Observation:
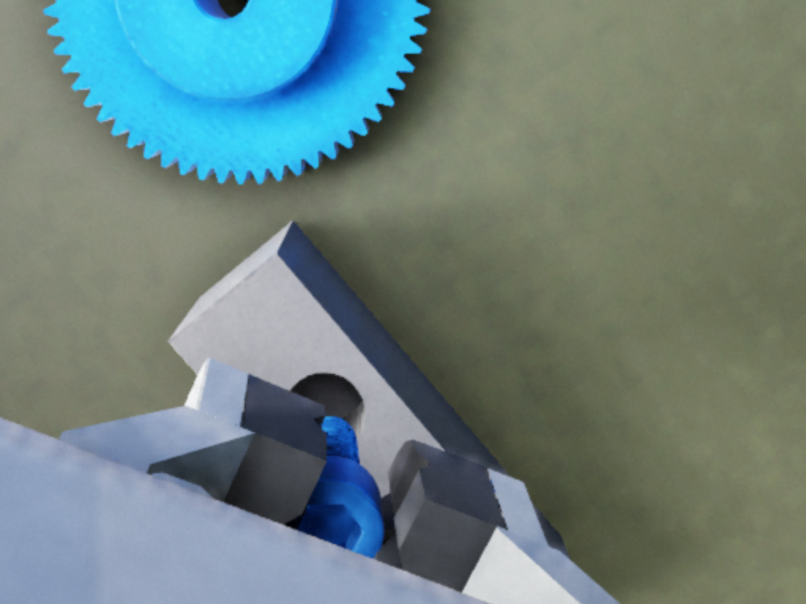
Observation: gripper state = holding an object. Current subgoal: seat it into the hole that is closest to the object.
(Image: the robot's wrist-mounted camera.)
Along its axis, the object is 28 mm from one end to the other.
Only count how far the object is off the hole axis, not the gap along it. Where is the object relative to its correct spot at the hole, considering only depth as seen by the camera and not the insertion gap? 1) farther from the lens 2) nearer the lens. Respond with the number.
2
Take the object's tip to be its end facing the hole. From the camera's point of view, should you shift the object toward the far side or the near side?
The far side
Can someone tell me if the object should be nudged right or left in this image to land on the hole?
It should be nudged left.
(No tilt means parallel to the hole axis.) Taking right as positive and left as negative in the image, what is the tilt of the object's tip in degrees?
-3.2°
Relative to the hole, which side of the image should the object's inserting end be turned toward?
Right
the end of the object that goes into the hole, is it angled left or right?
left
